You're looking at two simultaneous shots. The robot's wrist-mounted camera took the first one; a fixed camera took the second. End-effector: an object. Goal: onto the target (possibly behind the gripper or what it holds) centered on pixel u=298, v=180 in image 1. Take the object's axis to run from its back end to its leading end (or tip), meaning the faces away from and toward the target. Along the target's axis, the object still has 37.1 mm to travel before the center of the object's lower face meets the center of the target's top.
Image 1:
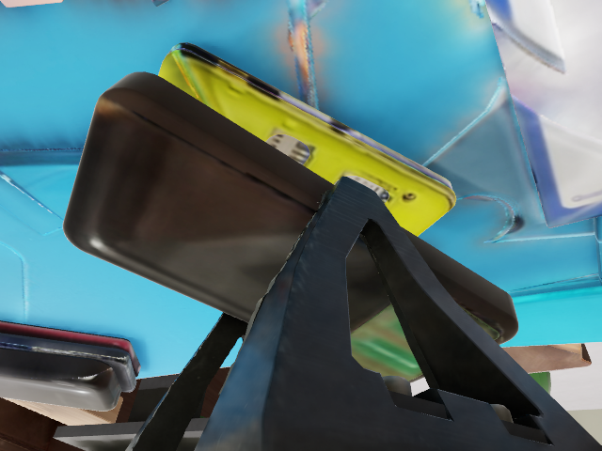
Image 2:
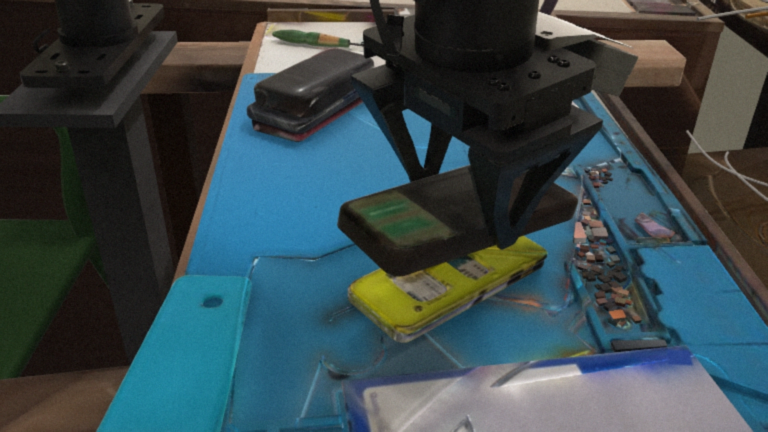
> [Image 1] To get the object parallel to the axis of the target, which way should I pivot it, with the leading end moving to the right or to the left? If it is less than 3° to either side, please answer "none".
left
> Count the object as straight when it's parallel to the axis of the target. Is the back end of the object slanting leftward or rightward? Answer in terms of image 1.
It slants leftward.
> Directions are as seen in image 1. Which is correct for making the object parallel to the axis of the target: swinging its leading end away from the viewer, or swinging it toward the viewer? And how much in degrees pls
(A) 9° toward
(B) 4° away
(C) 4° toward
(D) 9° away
C
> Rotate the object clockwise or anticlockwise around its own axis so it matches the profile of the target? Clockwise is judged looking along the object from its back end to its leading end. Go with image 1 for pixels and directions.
anticlockwise
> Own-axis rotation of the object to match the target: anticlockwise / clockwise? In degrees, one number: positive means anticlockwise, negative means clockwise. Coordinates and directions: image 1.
4
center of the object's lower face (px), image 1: (297, 256)
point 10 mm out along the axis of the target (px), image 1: (296, 198)
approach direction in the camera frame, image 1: [0.08, -0.74, 0.66]
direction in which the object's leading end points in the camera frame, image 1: [0.15, -0.69, 0.71]
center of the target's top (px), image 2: (452, 267)
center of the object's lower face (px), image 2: (455, 218)
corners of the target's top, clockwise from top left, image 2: (345, 283), (488, 214), (551, 251), (406, 333)
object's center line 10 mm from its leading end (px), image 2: (458, 203)
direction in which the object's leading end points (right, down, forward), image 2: [-0.10, 0.85, 0.52]
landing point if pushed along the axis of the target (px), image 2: (451, 269)
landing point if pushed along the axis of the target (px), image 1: (305, 180)
